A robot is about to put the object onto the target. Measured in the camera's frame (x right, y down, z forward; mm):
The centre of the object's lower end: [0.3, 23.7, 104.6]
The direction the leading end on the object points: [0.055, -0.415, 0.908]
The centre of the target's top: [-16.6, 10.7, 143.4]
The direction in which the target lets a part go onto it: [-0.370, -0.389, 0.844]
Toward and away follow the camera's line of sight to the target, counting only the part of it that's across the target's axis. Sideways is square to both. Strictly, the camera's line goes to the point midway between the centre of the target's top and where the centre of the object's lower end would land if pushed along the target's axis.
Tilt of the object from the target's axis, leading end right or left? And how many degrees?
22° right
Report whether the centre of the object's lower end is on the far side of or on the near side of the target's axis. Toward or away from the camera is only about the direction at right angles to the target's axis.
near side
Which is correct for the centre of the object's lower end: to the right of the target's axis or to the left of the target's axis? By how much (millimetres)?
2 mm right
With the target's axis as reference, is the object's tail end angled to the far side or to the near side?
near side
